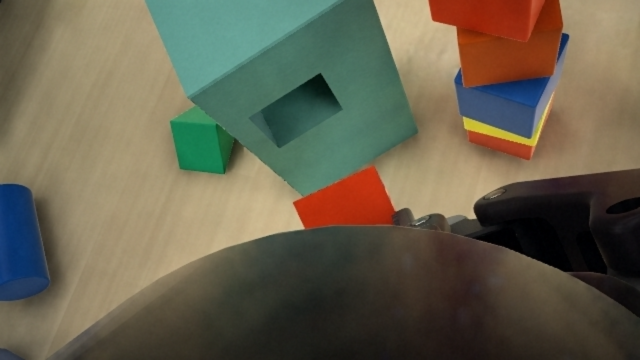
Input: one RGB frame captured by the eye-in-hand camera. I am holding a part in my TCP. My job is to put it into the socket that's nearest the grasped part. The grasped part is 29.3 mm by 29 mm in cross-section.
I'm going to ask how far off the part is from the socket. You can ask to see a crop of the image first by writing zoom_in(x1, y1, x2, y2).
zoom_in(200, 30, 450, 280)
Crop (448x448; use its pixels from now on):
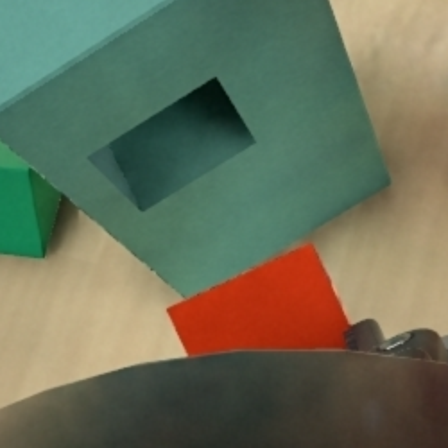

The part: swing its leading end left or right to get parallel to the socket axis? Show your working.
Leading end at [256, 299]
10 mm back along its center line: [274, 344]
If it were straight, that would be at [279, 342]
The difference has a component of 5.5 px left
At about 5.24 px/mm, that's 5.5 / 5.24 = 1.0 mm
Its back end leans asin(1.0 / 10) = 6° that way, so its leading end points right
So: left

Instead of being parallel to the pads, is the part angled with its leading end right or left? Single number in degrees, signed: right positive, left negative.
0

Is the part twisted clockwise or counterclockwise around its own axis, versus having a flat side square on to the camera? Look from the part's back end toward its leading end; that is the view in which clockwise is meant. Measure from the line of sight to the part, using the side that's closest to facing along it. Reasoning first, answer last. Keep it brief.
Across its leading end, its midline runs from [188, 329] to [325, 268]
Square to the camera, that would run from [187, 327] to [326, 271]
So it's rolled about 6° counterclockwise
So: counterclockwise

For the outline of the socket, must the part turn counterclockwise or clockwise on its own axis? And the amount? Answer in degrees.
2° counterclockwise
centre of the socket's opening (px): [176, 149]
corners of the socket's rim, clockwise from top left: [85, 157], [216, 76], [256, 142], [142, 212]
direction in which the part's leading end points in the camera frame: [-0.33, -0.85, 0.41]
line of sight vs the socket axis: 58°
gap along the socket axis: 39.0 mm
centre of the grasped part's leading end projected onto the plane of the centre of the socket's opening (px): [175, 149]
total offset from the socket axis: 0.3 mm
